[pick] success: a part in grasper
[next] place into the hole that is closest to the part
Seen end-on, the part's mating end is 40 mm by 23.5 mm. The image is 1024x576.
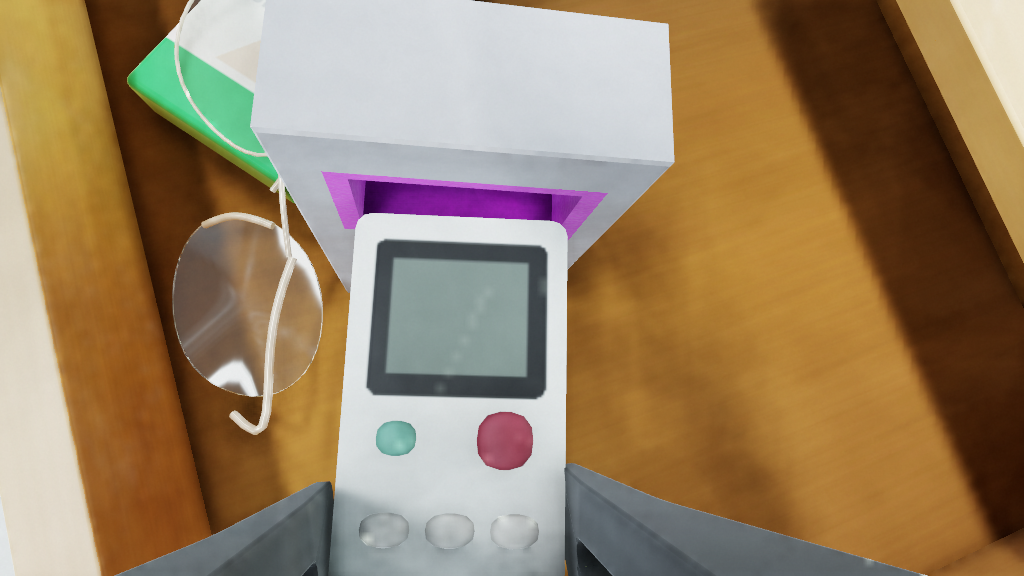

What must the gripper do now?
Twist the part 4.6° clockwise, as seen from its tail end. Then push it straight in.

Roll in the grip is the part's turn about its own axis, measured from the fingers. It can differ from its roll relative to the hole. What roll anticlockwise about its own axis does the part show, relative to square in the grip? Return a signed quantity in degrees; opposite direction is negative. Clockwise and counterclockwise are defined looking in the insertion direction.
1.2

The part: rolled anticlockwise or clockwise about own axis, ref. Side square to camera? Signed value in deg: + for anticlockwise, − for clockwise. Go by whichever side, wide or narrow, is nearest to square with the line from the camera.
1.3

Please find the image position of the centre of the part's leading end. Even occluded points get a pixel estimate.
(463, 235)

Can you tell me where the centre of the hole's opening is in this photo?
(463, 212)

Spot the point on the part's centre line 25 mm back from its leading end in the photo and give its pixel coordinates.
(458, 355)

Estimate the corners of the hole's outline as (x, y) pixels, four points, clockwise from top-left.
(347, 179), (582, 196), (551, 238), (362, 226)

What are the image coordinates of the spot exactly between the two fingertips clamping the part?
(449, 503)

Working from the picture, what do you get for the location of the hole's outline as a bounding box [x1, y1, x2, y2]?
[347, 179, 582, 238]

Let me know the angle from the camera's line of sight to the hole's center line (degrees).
70.4

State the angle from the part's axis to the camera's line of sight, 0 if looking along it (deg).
72.4

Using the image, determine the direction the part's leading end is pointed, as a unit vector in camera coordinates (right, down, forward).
[0.02, -0.98, 0.22]

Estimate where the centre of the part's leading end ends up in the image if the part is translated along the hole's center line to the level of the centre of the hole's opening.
(464, 212)

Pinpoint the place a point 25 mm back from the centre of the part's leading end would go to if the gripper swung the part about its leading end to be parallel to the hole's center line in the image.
(459, 355)
